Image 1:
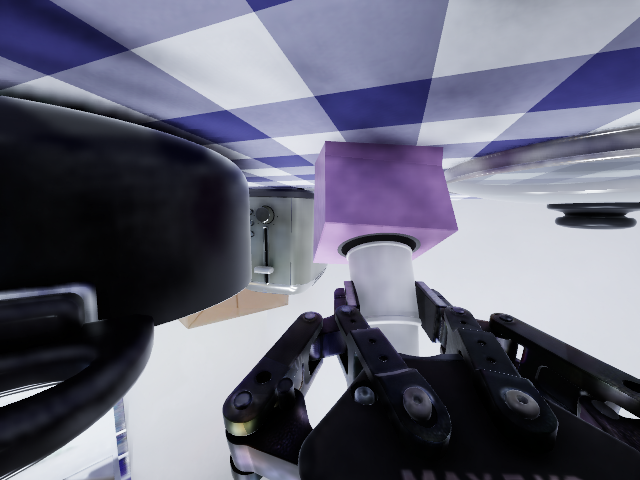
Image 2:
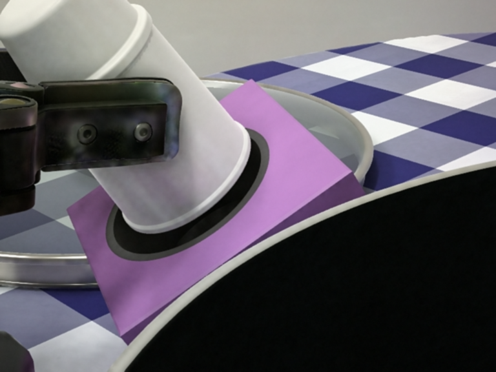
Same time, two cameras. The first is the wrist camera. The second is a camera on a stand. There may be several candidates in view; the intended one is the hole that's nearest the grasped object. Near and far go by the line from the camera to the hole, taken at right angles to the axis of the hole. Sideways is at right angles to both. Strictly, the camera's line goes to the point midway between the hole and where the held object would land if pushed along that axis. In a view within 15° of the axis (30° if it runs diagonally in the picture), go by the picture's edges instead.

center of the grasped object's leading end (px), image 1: (378, 254)
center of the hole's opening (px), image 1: (377, 249)
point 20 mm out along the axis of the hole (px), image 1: (380, 276)
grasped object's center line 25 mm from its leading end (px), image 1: (382, 288)
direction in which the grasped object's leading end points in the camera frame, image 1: [0.01, -0.89, 0.45]
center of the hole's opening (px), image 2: (185, 190)
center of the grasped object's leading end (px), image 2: (186, 177)
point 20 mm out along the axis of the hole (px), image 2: (149, 140)
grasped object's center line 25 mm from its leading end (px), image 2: (137, 116)
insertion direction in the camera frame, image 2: [0.48, 0.72, 0.50]
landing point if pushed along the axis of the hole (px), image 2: (191, 184)
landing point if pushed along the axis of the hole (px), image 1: (378, 250)
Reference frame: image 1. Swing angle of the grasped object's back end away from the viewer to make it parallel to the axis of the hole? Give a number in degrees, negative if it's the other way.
+3
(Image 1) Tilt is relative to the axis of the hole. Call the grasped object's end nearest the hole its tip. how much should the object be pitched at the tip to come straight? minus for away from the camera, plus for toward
+3°
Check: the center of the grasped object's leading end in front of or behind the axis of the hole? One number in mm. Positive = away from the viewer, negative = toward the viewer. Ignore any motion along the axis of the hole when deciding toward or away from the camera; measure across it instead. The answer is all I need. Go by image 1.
+3.0
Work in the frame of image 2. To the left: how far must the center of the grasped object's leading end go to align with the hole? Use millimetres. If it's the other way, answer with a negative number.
+2.7
